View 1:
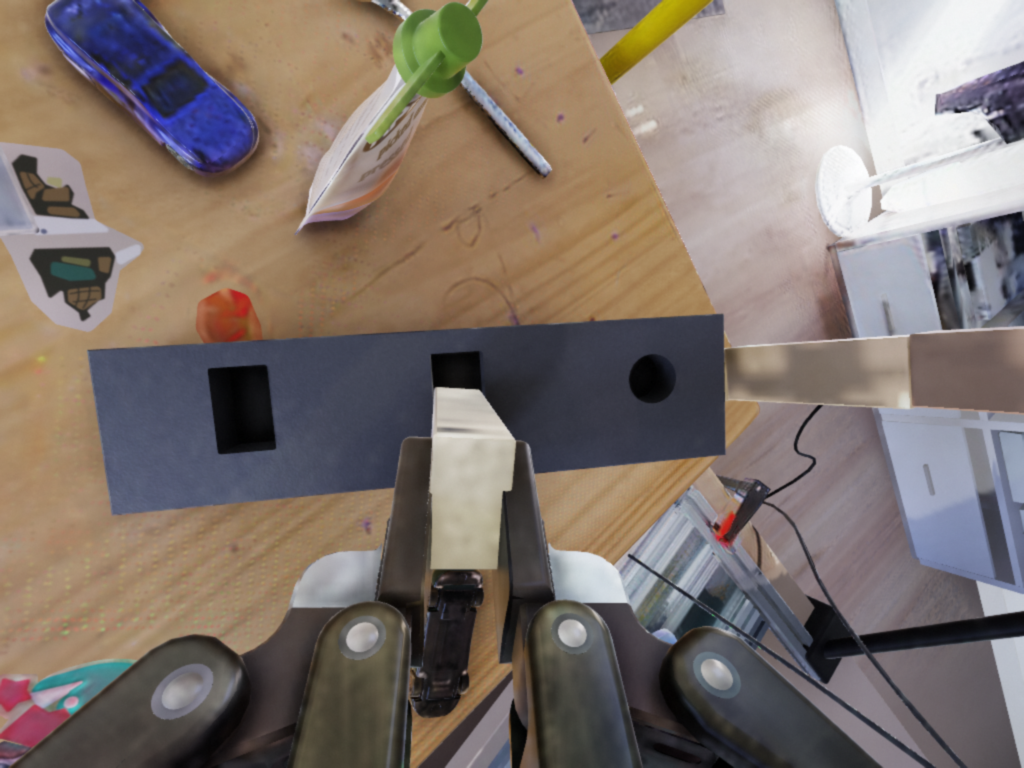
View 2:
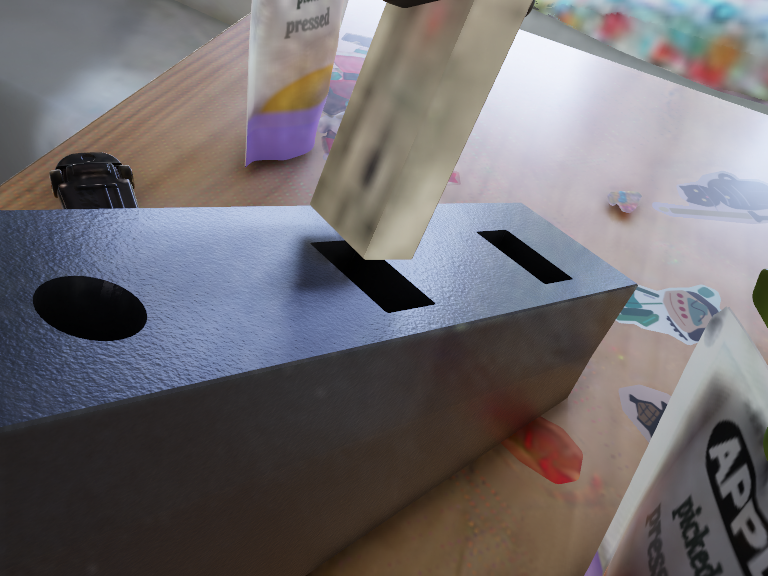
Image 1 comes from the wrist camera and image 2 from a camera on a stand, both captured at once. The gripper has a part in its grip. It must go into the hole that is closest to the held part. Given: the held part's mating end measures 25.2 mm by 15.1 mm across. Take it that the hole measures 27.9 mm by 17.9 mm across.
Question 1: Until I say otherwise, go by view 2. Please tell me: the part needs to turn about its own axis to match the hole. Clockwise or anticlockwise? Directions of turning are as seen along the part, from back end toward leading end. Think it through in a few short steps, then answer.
Across its leading end, its midline runs from (335, 231) to (383, 233)
Matched to the hole, that would run from (337, 234) to (380, 231)
So it's rolled about 8° clockwise
=> anticlockwise
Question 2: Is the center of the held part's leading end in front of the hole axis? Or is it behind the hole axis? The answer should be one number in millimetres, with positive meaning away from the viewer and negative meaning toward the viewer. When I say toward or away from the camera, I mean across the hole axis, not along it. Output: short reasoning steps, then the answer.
Leading end at (359, 232), hole at (372, 273)
Gap along the axis ≈ 4.8 mm
Pushed straight in, it lands at (352, 249)
Its miss has a component of 13.5 px away from the viewer
Scale that way ≈ 1.76 px/mm
Offset = 13.5 / 1.76 = 7.7 mm
=> 7.7
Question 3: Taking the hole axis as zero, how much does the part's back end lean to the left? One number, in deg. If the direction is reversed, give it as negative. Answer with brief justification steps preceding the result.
Leading end at (359, 232)
50 mm back along its center line: (442, 29)
If it were straight, that would be at (448, 32)
The difference has a component of 6.5 px to the left
At about 4.76 px/mm, that's 6.5 / 4.76 = 1.4 mm
Its back end leans asin(1.4 / 50) = 2° that way, so its leading end points to the right
=> 2
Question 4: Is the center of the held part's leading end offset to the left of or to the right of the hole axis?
left
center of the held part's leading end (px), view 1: (455, 425)
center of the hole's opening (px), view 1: (459, 393)
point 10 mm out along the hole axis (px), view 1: (460, 396)
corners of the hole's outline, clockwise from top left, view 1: (429, 354), (482, 350), (487, 431), (435, 435)
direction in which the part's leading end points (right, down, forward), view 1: [-0.16, -0.12, 0.98]
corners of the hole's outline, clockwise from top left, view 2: (309, 242), (360, 239), (436, 304), (387, 313)
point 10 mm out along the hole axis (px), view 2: (389, 237)
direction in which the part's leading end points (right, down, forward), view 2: [-0.36, 0.82, 0.43]
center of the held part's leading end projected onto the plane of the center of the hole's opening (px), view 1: (454, 422)
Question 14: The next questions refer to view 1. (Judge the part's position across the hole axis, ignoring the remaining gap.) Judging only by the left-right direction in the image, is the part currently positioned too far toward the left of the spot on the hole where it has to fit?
Yes
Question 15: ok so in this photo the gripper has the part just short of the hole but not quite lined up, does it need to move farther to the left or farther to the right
farther to the right
